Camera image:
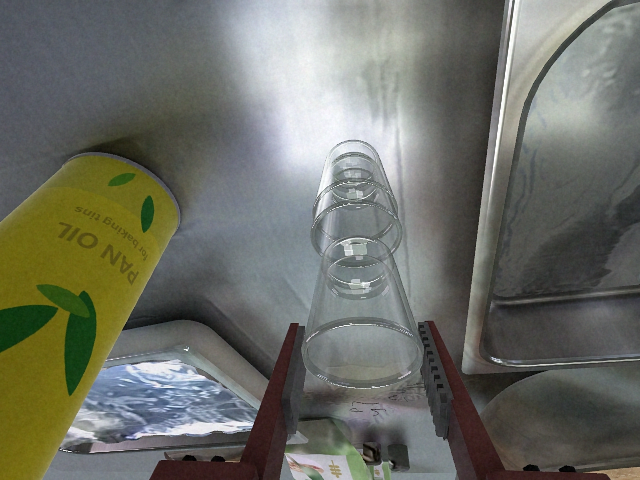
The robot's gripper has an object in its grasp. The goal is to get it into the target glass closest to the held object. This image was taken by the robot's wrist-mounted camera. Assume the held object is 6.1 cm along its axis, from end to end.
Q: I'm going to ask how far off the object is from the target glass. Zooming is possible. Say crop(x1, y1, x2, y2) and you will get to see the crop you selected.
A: crop(250, 170, 490, 410)
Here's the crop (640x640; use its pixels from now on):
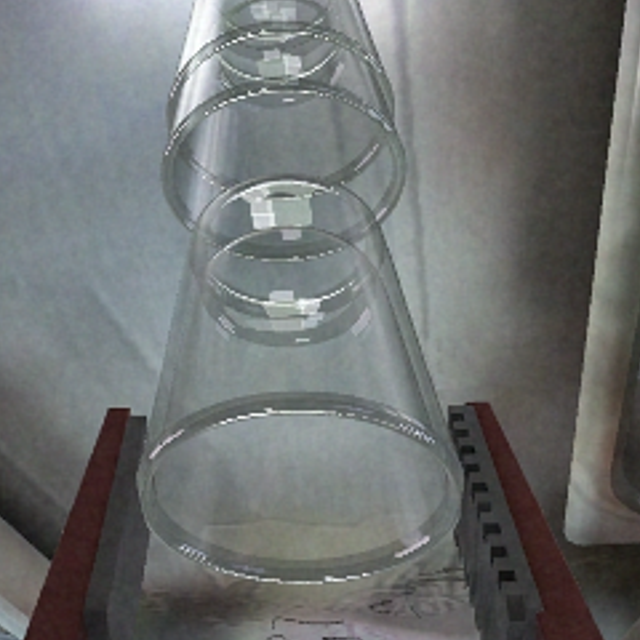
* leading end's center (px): x=285, y=244
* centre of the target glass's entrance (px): x=282, y=183
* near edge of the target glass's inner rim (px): x=278, y=94
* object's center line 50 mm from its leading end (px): x=296, y=450
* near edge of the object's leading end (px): x=281, y=169
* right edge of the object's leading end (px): x=381, y=239
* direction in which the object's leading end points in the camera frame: [0.05, -0.64, 0.77]
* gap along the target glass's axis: 10.1 mm
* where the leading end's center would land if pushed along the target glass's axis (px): x=283, y=209
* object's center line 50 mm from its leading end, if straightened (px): x=295, y=463

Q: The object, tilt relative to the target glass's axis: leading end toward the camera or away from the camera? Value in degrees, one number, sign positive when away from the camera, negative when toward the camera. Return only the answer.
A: 5

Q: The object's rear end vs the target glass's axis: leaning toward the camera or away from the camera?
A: toward

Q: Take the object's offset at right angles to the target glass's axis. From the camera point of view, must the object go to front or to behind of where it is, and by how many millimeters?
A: To front, 7.9 mm

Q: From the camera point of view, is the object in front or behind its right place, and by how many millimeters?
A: Behind, 7.9 mm
